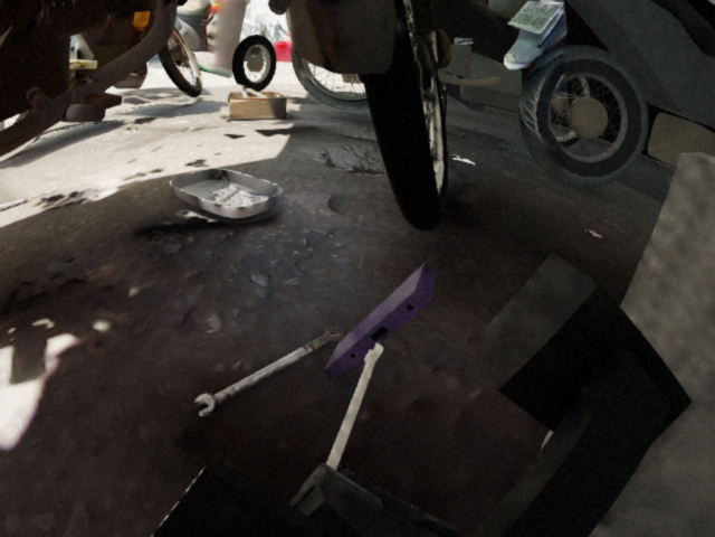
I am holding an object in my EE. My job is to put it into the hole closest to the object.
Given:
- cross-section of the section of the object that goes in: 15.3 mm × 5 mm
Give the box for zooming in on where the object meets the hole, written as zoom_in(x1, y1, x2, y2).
zoom_in(330, 310, 450, 430)
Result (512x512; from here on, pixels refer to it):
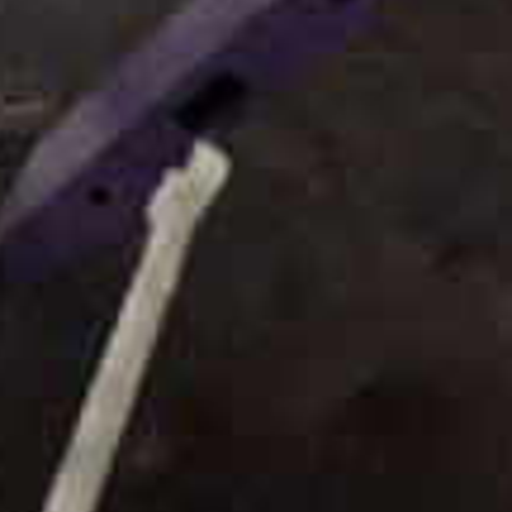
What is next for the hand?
Tilt the object's rear end 7° farther from the camera, pivoting on its leading end. Roll it 4° clockwise, as seen from its rear end. Move the object 1.8 mm left and 3.6 mm farther from the camera. Then guide it straight in.
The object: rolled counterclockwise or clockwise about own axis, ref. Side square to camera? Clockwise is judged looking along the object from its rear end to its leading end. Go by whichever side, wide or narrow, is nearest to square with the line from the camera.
clockwise
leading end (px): (197, 162)
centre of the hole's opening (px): (210, 102)
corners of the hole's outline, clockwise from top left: (170, 116), (225, 68), (251, 89), (195, 136)
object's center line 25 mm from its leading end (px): (162, 258)
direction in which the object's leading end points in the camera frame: [0.25, -0.38, 0.89]
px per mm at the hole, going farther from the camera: 4.4
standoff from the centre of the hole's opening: 18.2 mm
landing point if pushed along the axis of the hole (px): (226, 92)
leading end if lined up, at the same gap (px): (180, 172)
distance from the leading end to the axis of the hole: 4.0 mm
